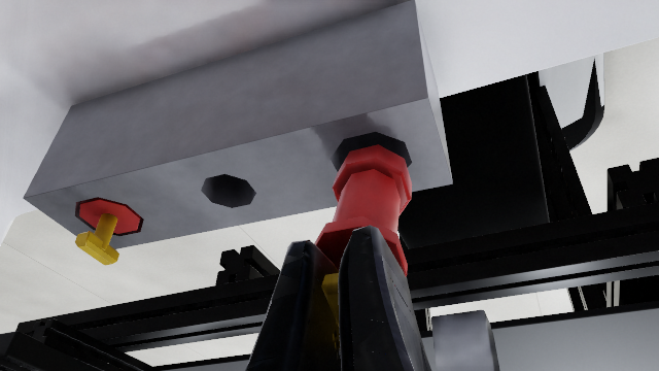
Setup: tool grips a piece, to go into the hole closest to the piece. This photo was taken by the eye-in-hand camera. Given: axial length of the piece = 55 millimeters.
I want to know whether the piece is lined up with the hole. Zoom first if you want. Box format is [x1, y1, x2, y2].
[280, 60, 490, 270]
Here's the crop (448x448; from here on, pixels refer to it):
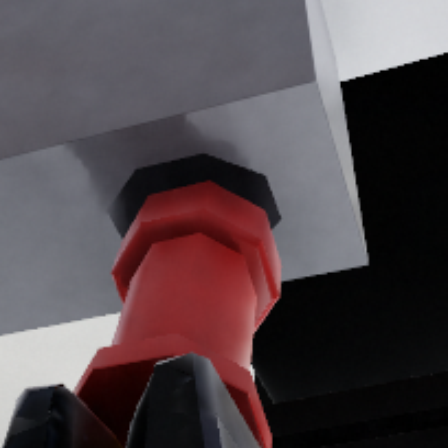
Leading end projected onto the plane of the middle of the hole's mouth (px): (200, 212)
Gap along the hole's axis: 6 mm
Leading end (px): (201, 250)
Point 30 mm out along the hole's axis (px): (199, 411)

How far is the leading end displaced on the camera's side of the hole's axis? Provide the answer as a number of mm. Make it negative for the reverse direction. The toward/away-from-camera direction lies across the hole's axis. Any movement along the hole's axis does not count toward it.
0
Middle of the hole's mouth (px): (194, 215)

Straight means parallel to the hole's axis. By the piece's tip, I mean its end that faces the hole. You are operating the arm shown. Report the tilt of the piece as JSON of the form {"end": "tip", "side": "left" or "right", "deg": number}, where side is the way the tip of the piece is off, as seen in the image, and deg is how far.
{"end": "tip", "side": "right", "deg": 6}

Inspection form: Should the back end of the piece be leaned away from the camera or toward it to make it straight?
The back end should be leaned 23° away from the camera.

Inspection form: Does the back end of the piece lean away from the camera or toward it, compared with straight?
The back end leans 23° toward the camera.
